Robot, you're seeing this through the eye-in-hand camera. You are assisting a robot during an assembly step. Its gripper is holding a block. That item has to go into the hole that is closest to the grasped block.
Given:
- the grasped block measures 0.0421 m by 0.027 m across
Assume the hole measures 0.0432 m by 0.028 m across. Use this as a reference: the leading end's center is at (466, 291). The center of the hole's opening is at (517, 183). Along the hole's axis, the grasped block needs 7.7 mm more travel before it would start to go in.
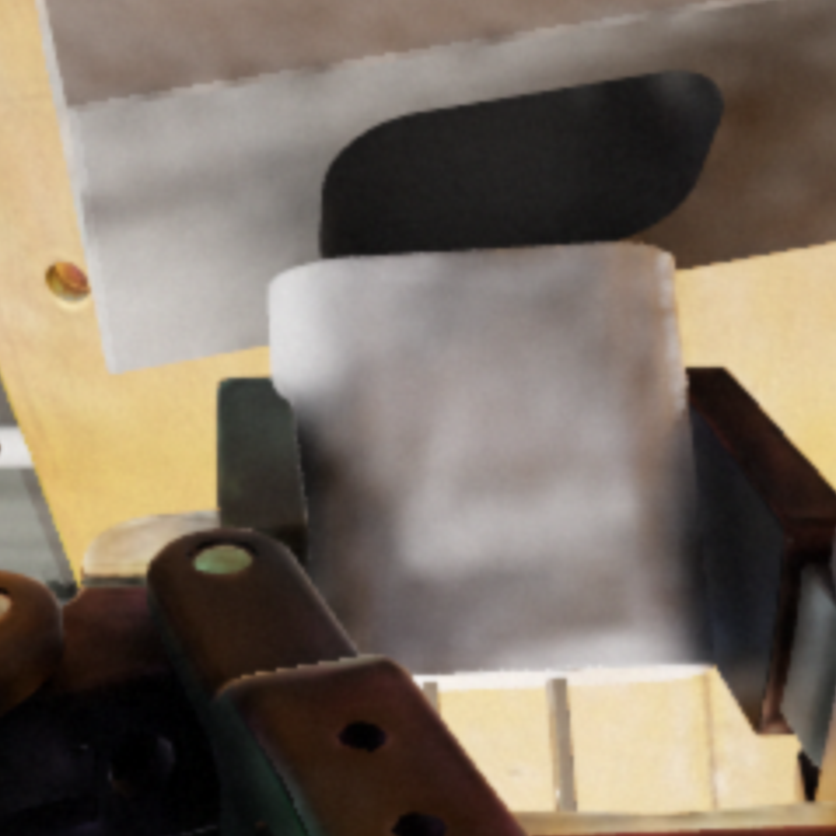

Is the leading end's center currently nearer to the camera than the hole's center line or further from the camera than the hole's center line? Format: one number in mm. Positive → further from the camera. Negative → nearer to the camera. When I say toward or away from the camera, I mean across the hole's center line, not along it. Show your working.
Leading end at (466, 291), hole at (517, 183)
Gap along the axis ≈ 7.7 mm
Pushed straight in, it lands at (446, 235)
Its miss has a component of 22.3 px further from the camera
Scale that way ≈ 5.32 px/mm
Offset = 22.3 / 5.32 = 4.2 mm
Answer: 4.2
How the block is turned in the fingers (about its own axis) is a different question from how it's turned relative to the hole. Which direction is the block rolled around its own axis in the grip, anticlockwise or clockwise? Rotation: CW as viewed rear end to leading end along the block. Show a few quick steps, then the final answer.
Across its leading end, its midline runs from (270, 302) to (665, 280)
Square in the fingers, that would run from (270, 295) to (660, 286)
So it's rolled about 6° anticlockwise
Answer: Anticlockwise
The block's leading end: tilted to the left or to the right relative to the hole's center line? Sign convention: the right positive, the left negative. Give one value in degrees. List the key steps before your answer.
Leading end at (466, 291)
50 mm back along its center line: (498, 767)
If it were straight, that would be at (620, 728)
The difference has a component of 136.7 px to the left
At about 10.51 px/mm, that's 136.7 / 10.51 = 13.0 mm
Its rear end leans asin(13.0 / 50) = 15° that way, so its leading end points to the right
Answer: 15
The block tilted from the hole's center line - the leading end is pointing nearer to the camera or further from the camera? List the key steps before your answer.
If it were straight, the block would be seen about 58° from end-on
It's seen about 72° from end-on
Its rear end leans 72 - 58 = 14° further from the camera, so its leading end points nearer to the camera
Answer: Nearer
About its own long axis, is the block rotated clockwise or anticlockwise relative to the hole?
Anticlockwise
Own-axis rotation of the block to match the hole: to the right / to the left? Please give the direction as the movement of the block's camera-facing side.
Right
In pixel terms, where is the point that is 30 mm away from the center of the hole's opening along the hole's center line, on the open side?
(609, 420)
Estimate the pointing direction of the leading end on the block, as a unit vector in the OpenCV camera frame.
[-0.03, -0.97, 0.22]
